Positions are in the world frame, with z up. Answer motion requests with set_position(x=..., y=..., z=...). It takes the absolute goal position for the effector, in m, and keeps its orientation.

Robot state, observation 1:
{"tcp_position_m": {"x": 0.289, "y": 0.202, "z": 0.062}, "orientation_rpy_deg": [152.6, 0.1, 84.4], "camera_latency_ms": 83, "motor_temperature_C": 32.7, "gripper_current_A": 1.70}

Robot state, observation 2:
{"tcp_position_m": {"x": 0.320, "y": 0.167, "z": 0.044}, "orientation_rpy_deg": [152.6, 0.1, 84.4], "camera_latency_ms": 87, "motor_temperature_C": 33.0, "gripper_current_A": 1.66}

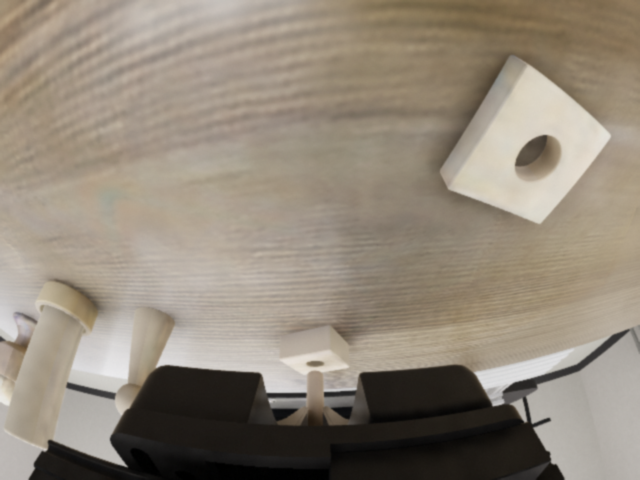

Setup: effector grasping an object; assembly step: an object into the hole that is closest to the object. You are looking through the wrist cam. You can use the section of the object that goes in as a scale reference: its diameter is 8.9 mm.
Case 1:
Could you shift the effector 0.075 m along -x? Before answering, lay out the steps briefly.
Now at {"x": 0.320, "y": 0.167, "z": 0.044}
Move by {"x": -0.075, "y": 0.000, "z": 0.000}
x: 0.320 - 0.075 = 0.245
y: 0.167 + 0.000 = 0.167
z: 0.044 + 0.000 = 0.044
=> set_position(x=0.245, y=0.167, z=0.044)

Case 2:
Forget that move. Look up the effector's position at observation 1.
{"x": 0.289, "y": 0.202, "z": 0.062}
